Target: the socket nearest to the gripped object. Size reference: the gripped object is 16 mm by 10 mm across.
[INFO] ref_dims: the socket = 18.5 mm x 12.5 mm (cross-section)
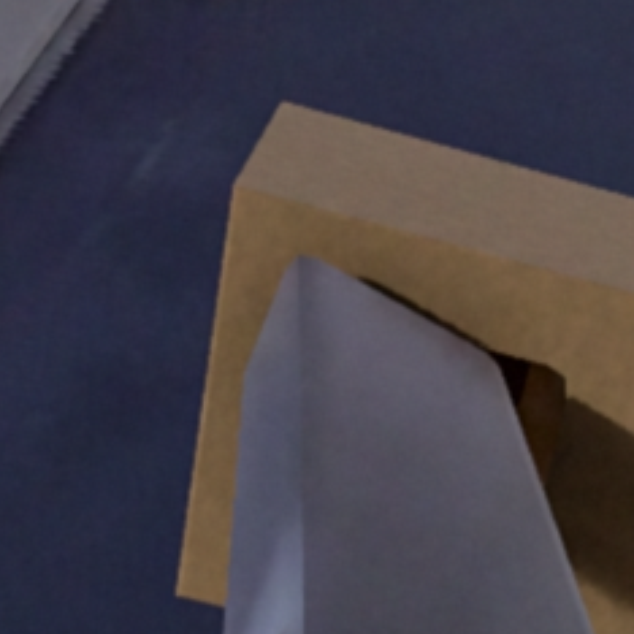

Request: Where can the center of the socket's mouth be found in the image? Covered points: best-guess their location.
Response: (427, 432)

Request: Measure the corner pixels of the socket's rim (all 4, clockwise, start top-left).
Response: (318, 304), (574, 371), (527, 551), (286, 491)

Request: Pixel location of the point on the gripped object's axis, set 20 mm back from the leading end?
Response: (380, 455)

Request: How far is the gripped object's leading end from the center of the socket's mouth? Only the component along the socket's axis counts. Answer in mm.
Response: Hard to tell when looking along the axis: about 0 to 13 mm. A side view would settle it.

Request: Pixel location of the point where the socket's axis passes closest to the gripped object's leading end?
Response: (426, 446)

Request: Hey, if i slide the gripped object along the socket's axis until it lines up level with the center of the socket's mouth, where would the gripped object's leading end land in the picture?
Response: (372, 363)

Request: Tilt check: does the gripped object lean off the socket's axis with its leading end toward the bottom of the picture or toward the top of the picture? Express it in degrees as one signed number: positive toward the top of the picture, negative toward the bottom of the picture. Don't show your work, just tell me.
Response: -0.1

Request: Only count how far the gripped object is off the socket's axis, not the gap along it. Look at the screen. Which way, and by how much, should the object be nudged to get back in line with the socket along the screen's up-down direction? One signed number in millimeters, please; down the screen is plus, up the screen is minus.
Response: +4.5 mm

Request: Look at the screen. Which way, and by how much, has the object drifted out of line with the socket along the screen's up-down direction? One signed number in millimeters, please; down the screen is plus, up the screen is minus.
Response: -4.5 mm

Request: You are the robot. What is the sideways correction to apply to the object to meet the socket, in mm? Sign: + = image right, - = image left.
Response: +3.9 mm

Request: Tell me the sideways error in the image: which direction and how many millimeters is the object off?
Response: Left, 3.9 mm

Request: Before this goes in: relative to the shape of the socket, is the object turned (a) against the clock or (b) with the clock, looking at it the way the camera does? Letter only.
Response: b

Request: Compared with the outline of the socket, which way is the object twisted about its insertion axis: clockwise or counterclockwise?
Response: It's twisted clockwise.

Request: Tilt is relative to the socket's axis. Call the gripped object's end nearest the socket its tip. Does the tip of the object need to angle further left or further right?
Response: Further right

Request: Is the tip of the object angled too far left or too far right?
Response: Too far left
